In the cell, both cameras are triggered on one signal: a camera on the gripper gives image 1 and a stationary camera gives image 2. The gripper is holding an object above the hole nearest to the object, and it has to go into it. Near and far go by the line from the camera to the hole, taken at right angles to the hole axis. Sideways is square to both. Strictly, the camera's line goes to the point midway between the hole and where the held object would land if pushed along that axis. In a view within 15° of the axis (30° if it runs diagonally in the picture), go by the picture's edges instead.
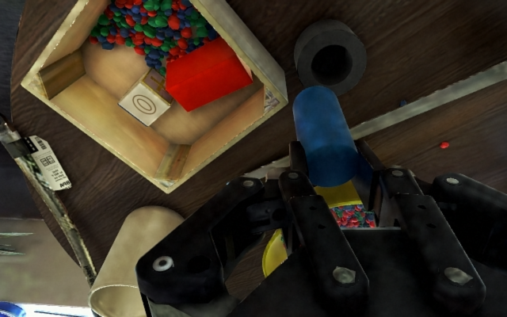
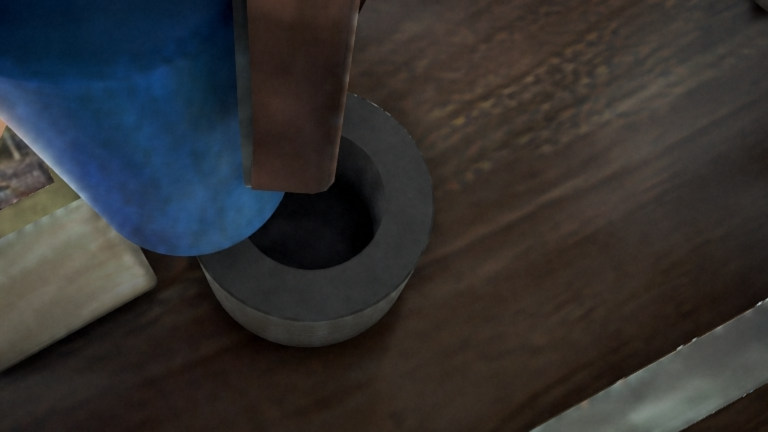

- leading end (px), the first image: x=315, y=106
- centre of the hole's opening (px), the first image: x=331, y=65
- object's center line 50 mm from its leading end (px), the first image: x=327, y=154
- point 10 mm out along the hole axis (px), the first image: x=334, y=70
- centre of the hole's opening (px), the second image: x=311, y=197
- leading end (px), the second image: x=190, y=157
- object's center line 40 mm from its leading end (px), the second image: x=132, y=21
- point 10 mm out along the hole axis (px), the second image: x=312, y=179
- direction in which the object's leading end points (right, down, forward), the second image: [-0.11, 0.24, 0.96]
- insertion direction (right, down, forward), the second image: [-0.11, 0.31, 0.94]
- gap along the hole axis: 41.6 mm
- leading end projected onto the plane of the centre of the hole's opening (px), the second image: x=218, y=239
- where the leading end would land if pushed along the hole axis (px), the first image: x=308, y=81
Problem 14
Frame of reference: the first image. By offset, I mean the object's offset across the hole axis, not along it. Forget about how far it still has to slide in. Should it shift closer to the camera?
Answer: Yes
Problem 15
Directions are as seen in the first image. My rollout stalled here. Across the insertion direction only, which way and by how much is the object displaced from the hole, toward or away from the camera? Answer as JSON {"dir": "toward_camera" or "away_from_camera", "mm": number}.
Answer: {"dir": "away_from_camera", "mm": 3.7}
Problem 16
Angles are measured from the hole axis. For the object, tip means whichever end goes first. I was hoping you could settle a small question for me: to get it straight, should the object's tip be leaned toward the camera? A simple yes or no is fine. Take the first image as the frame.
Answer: No
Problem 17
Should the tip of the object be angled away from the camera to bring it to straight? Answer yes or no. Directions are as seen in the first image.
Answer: yes
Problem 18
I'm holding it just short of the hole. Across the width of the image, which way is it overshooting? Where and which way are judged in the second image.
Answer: To the left.
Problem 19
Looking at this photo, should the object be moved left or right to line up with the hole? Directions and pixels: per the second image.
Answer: It should be moved right.
